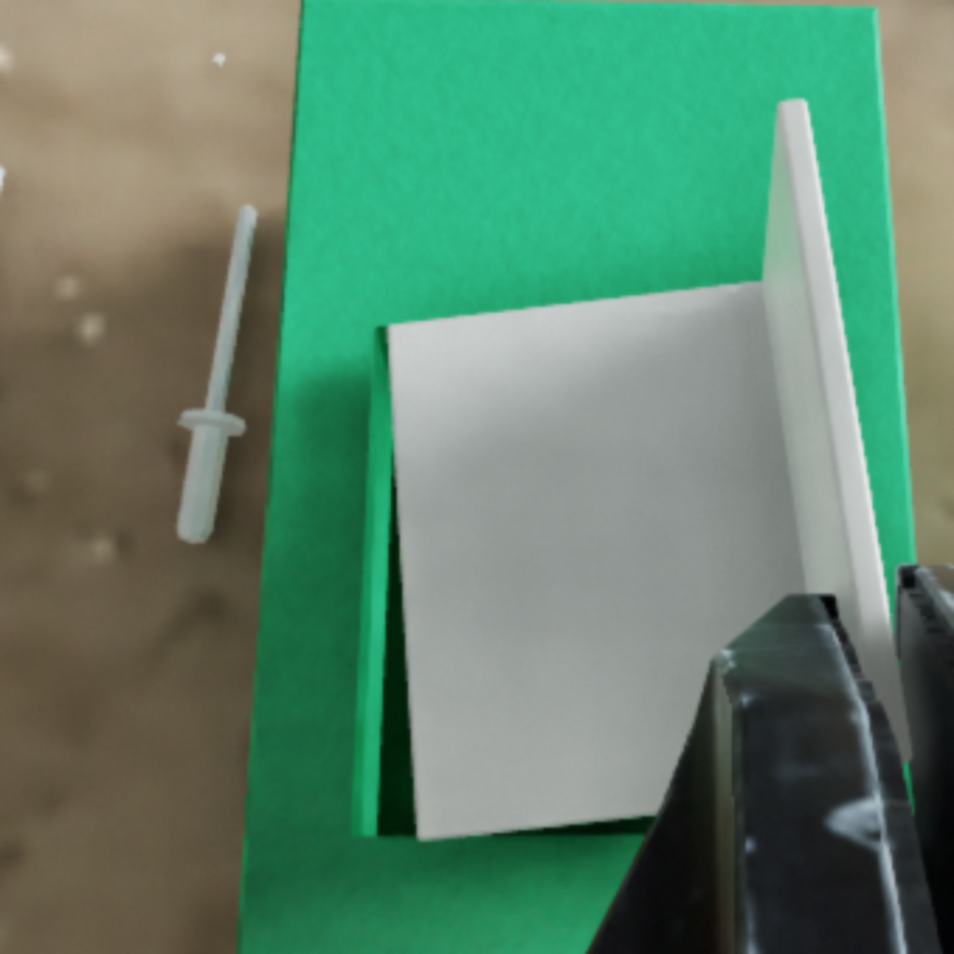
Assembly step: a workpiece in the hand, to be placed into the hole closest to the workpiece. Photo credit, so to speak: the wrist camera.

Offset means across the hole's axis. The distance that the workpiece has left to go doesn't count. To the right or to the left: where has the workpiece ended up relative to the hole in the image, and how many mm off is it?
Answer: To the right, 3.2 mm
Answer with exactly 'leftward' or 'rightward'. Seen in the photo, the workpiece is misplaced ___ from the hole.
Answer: rightward
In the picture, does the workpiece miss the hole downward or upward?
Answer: It misses upward in the picture.
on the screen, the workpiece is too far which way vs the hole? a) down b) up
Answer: b
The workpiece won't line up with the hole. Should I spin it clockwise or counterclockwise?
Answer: Spin it 6° clockwise.
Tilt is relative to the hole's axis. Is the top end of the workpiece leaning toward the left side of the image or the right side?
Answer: Left side
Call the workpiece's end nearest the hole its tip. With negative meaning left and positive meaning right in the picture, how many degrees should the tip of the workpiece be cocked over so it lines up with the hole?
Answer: -6°
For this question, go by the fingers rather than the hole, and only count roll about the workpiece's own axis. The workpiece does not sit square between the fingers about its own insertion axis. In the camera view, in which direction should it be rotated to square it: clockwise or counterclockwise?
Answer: Clockwise
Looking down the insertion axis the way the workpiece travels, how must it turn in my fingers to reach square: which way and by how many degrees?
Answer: Clockwise, 7 degrees
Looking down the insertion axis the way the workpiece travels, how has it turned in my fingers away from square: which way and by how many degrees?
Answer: Counterclockwise, 7 degrees
